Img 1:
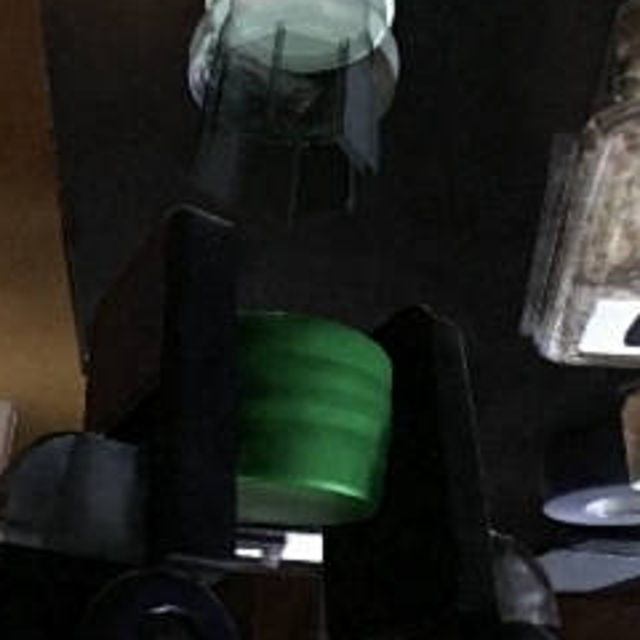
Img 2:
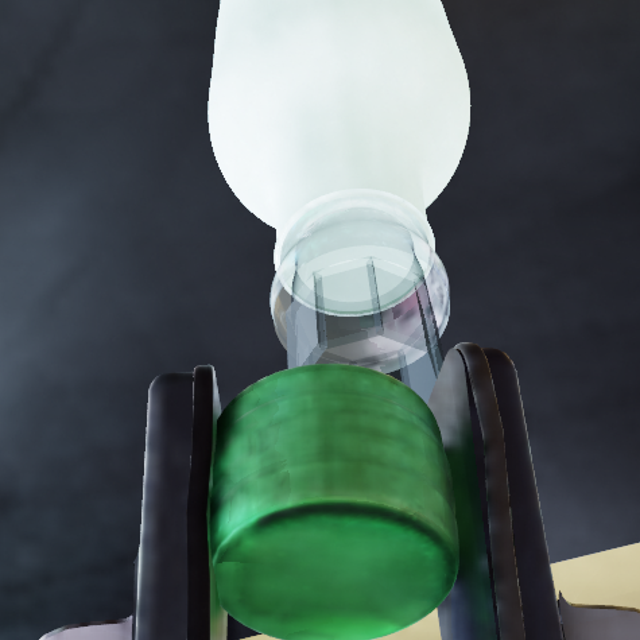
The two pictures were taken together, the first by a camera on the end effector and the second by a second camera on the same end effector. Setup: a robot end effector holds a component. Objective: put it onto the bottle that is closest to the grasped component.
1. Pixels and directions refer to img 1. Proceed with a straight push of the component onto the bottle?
No. Tilt the component's back end 2° to the near side, pivoting on its leading end. Move the component 0.0018 m left and 0.0112 m to the near side. Then push it straight on.
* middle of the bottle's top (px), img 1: (281, 175)
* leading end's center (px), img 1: (280, 354)
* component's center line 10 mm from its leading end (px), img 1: (271, 439)
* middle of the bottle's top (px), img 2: (369, 387)
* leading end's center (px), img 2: (323, 444)
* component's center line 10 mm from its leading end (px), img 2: (328, 516)
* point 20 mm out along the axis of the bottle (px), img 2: (385, 514)
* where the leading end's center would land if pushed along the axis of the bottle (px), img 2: (316, 339)
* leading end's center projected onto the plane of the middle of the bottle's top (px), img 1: (291, 229)

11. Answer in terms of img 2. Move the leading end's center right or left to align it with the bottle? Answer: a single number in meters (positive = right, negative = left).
0.0062
